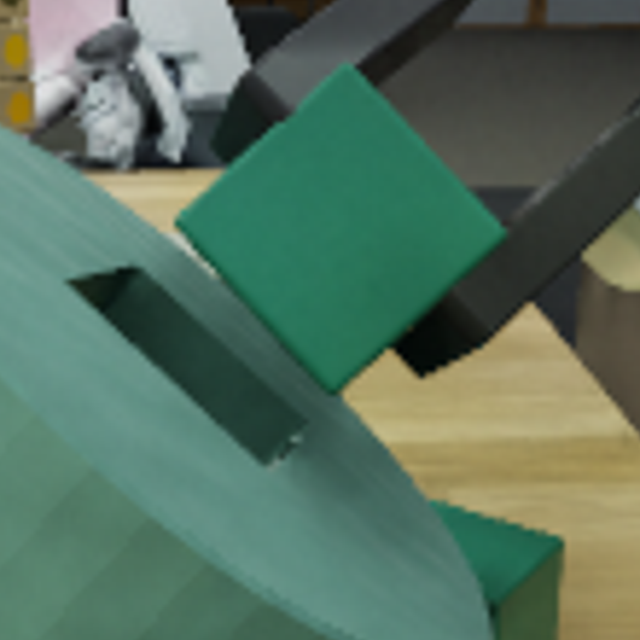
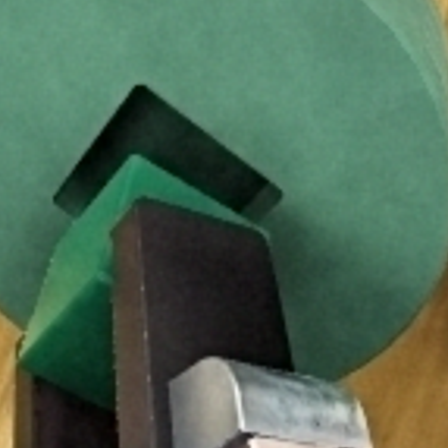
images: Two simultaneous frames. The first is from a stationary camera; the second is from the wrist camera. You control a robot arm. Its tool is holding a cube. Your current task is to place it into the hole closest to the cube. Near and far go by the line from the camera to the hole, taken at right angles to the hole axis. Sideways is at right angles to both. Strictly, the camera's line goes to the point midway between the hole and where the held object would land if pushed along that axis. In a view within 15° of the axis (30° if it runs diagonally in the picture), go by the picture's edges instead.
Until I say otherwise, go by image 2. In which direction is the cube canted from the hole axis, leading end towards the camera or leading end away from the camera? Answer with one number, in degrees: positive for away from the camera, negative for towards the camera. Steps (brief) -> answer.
If it were straight, the cube would be seen about 37° from end-on
It's seen about 45° from end-on
Its rear end leans 45 - 37 = 8° away from the camera, so its leading end points towards the camera
Answer: -8
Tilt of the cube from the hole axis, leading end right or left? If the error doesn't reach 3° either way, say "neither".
Left
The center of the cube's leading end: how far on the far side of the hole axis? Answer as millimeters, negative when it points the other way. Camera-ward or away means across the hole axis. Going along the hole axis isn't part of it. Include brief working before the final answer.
Image 2: leading end at (160, 238), hole at (162, 197)
Image 1: leading end at (255, 316), hole at (198, 358)
Let g be the gap along the axis, d the offset away from image 2's camera, and s the offset to the right in image 2
s ≈ 2.8 mm
In image 2 it looks 5.8 mm out along the axis: 0.57 g + 0.82 d - 0.01 s = 5.8
In image 1 it looks 7.9 mm out along the axis: 0.97 g + 0.03 d + 0.24 s = 7.9
Solving: g = 7.4 mm, d = 2.0 mm
Answer: 2.0
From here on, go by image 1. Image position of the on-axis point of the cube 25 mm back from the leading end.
(416, 168)
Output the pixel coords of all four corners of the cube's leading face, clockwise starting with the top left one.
(167, 220), (332, 400), (328, 397), (190, 245)
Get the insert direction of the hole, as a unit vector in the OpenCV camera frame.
[-0.66, 0.72, 0.19]
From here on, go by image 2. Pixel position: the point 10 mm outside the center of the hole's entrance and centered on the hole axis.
(144, 229)
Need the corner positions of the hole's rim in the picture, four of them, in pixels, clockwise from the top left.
(138, 80), (286, 194), (182, 299), (50, 200)
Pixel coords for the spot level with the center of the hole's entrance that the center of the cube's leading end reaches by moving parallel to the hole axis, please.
(172, 213)
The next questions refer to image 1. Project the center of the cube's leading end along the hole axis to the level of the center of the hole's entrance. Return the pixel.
(212, 363)
